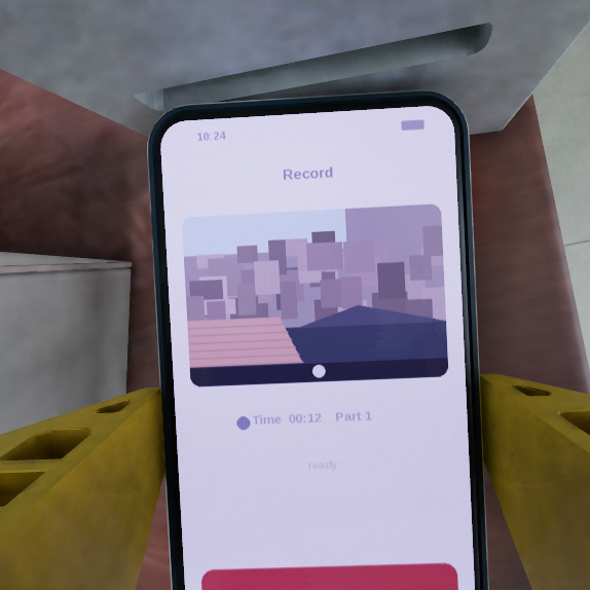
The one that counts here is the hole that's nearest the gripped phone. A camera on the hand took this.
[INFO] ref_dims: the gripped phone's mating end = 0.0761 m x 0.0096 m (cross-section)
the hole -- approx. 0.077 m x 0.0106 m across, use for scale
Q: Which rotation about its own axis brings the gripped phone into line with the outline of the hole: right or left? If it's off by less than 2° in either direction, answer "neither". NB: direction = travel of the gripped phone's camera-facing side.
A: Left

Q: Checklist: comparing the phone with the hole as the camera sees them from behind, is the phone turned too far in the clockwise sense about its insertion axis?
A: Yes

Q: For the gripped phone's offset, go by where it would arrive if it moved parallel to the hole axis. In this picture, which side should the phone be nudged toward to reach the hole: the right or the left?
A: It should be nudged toward the left.

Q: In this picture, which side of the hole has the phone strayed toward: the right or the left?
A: It has strayed toward the right.

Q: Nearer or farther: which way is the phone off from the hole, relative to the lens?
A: Farther
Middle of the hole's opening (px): (294, 75)
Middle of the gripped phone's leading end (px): (304, 101)
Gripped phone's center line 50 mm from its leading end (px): (314, 306)
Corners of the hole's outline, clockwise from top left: (129, 95), (496, 20), (483, 52), (158, 112)
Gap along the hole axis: 2 mm
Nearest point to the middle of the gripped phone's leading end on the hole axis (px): (295, 84)
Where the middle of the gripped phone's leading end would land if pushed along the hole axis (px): (304, 93)
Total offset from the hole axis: 9 mm
